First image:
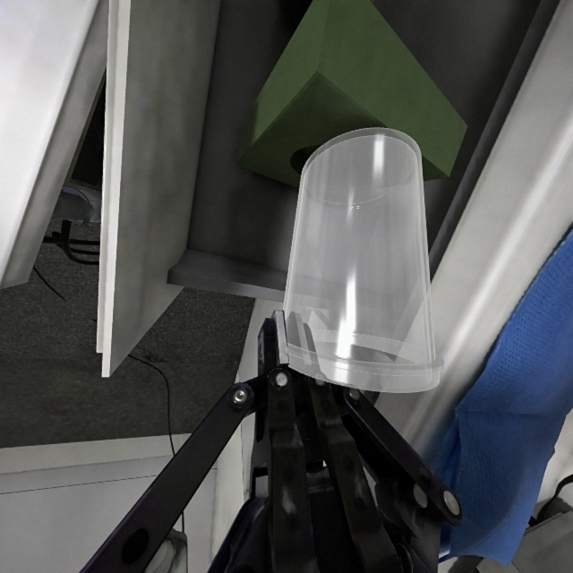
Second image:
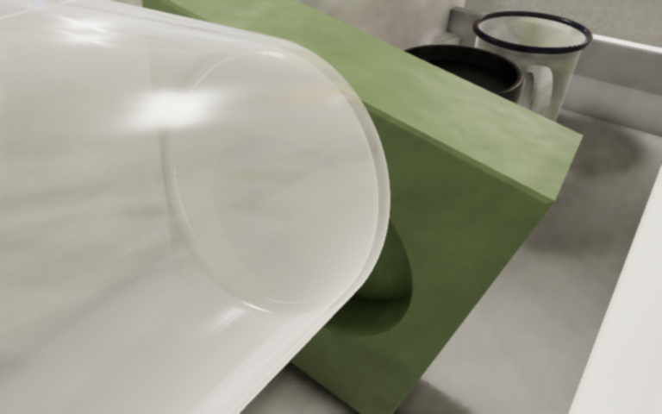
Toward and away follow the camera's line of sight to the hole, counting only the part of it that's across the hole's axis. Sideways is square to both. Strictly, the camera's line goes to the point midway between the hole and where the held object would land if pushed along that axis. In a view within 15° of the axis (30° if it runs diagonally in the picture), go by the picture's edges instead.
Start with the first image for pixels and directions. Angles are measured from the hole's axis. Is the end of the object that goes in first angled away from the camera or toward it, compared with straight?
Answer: away
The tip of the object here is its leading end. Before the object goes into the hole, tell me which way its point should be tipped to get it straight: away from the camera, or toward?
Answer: Toward
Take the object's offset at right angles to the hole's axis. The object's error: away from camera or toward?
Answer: Toward the camera.
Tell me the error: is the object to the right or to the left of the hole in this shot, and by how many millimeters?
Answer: To the right, 16.2 millimeters
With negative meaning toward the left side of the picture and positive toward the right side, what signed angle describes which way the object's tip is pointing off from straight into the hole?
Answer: -9.6°
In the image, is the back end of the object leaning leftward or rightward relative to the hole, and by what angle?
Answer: Rightward, 9.6°
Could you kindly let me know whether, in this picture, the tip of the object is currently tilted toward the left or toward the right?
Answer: The tip is tilted toward the left.
